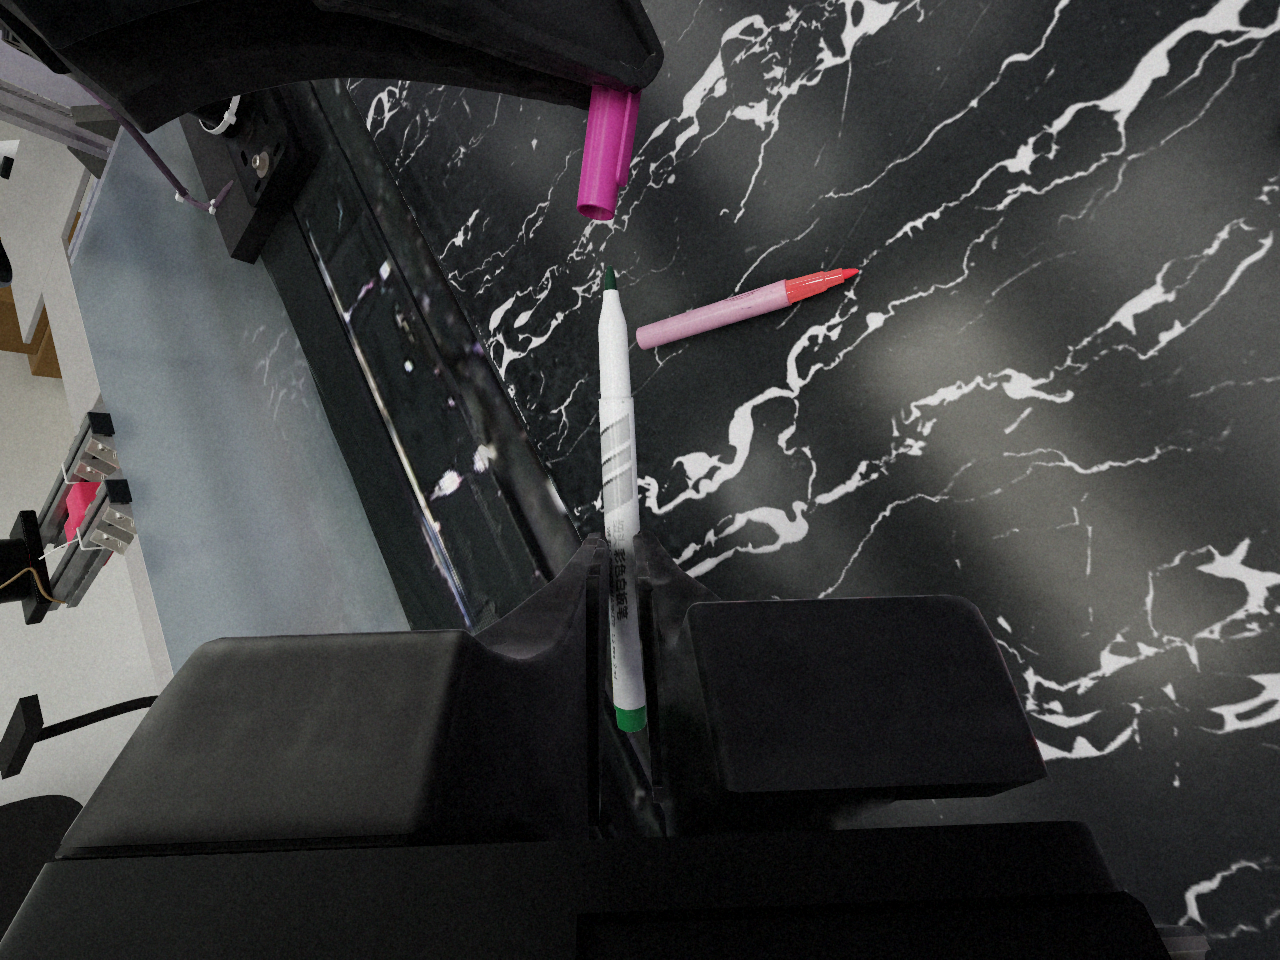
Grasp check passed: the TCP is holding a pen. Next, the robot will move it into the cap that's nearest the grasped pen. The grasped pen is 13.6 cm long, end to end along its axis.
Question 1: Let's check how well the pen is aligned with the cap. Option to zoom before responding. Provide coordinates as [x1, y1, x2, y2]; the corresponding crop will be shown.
[520, 180, 740, 400]
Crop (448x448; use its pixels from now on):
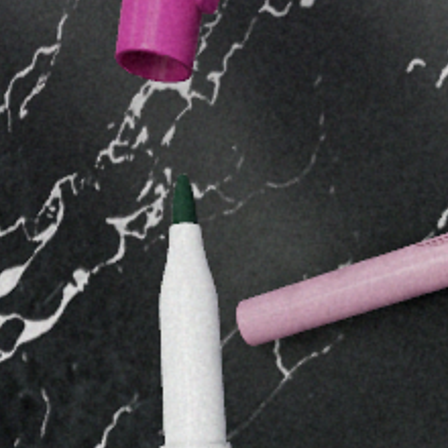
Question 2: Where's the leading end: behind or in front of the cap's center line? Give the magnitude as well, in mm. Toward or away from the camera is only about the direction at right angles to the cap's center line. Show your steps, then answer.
Leading end at (182, 174), cap at (153, 66)
Gap along the axis ≈ 14.9 mm
Pushed straight in, it lands at (199, 59)
Its miss has a component of 17.4 px toward the viewer
Scale that way ≈ 2.87 px/mm
Offset = 17.4 / 2.87 = 6.1 mm
Answer: in front, 6.1 mm
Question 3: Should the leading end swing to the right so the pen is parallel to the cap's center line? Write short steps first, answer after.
Leading end at (182, 174)
30 mm back along its center line: (193, 399)
If it were straight, that would be at (149, 397)
The difference has a component of 44.3 px to the right
At about 7.24 px/mm, that's 44.3 / 7.24 = 6.1 mm
Its back end leans asin(6.1 / 30) = 12° that way, so its leading end points to the left
Answer: yes
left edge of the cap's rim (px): (120, 59)
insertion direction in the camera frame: [0.16, -0.98, -0.12]
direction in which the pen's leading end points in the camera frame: [-0.04, -0.99, -0.13]
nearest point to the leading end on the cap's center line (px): (137, 177)
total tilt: 12°
